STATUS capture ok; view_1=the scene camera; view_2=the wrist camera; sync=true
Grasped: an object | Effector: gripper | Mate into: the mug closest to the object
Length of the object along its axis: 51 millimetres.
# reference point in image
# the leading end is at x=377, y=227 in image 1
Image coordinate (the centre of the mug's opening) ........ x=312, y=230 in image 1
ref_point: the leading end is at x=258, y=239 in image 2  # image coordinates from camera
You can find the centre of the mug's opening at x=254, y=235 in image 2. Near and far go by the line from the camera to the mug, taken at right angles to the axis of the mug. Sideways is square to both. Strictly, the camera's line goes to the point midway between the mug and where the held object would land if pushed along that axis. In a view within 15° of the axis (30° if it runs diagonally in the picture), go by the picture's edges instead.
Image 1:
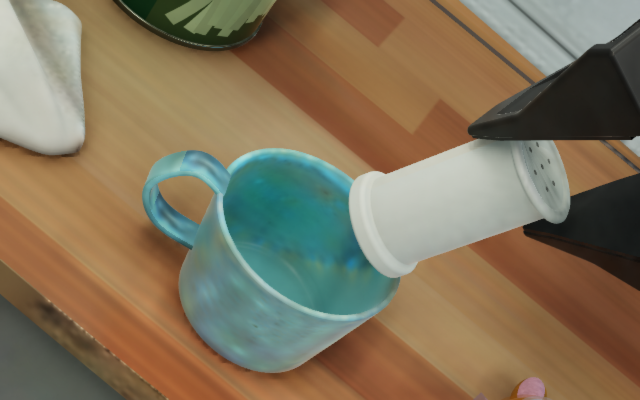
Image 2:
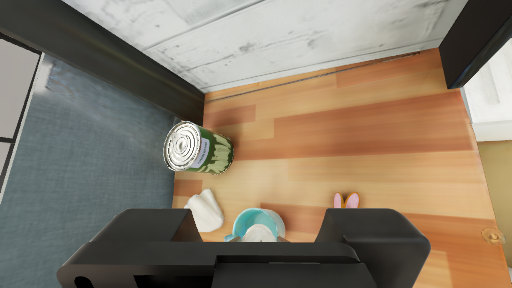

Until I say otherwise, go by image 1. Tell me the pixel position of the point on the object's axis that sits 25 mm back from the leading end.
x=456, y=198

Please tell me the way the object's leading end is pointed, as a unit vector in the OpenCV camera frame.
[-0.82, 0.32, 0.48]

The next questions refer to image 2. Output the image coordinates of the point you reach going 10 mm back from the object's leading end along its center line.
x=258, y=241

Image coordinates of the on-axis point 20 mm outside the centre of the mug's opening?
x=245, y=240

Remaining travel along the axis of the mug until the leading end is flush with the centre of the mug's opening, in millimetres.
15 mm

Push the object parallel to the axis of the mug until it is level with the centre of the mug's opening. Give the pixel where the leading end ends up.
x=264, y=236

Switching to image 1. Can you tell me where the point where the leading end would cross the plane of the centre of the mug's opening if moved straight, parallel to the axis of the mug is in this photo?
x=350, y=257

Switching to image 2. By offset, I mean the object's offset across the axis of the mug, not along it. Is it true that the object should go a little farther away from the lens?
Yes

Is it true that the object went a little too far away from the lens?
No

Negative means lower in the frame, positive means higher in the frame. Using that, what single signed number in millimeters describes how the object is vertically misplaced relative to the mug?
-6 mm

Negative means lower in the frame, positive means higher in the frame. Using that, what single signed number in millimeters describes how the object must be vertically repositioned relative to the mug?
+6 mm

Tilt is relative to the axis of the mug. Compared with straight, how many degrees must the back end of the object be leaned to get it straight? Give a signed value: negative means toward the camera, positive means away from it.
+26°

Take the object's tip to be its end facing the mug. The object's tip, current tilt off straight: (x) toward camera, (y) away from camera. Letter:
y
